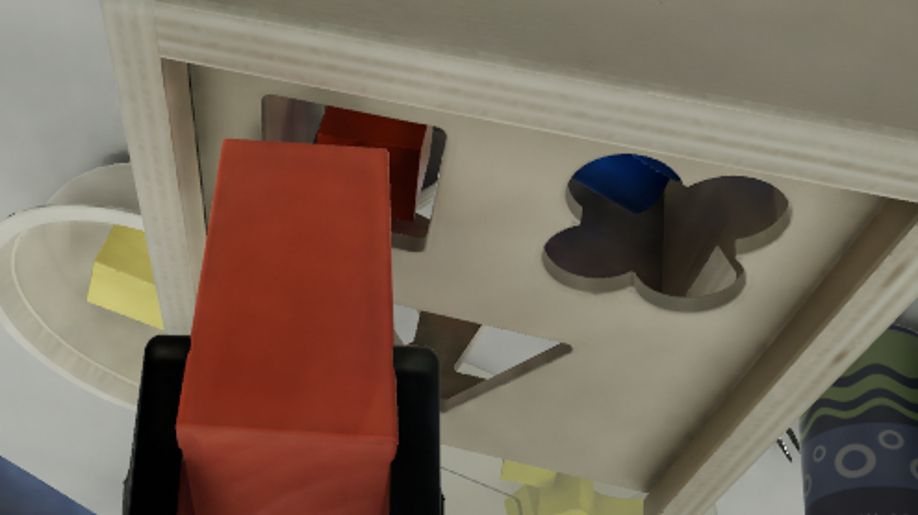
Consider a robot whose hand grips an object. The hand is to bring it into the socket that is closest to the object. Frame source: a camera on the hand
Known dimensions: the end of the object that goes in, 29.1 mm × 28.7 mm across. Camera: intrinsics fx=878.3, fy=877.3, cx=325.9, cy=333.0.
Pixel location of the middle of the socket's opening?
(348, 179)
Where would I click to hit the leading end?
(303, 204)
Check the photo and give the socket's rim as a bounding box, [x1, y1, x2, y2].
[261, 92, 449, 254]
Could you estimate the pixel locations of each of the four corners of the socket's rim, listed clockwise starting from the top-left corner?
(261, 92), (449, 128), (423, 254), (264, 221)
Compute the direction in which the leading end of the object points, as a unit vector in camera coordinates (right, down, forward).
[0.03, -0.76, 0.64]
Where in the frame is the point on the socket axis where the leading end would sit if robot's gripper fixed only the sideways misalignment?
(331, 229)
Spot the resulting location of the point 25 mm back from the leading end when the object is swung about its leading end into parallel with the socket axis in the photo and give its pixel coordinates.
(265, 310)
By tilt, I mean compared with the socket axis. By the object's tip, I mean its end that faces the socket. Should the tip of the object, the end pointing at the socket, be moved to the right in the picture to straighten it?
Yes
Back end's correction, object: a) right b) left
b
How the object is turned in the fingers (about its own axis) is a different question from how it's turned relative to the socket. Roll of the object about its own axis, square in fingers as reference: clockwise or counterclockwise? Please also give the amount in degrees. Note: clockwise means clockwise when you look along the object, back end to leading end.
1° clockwise
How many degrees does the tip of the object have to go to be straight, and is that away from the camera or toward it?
8°, toward the camera
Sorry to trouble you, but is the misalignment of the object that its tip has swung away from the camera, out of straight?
Yes
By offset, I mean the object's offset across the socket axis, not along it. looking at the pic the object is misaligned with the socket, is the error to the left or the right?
to the left
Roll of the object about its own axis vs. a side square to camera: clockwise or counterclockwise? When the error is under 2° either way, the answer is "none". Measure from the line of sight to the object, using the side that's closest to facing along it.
none
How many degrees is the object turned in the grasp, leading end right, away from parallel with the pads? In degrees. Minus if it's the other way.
0
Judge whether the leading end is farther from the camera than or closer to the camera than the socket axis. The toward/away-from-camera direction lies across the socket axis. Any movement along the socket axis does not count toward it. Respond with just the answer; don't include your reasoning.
closer
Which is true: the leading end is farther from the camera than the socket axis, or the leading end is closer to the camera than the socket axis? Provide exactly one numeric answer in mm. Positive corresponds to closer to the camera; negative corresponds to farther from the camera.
4.1
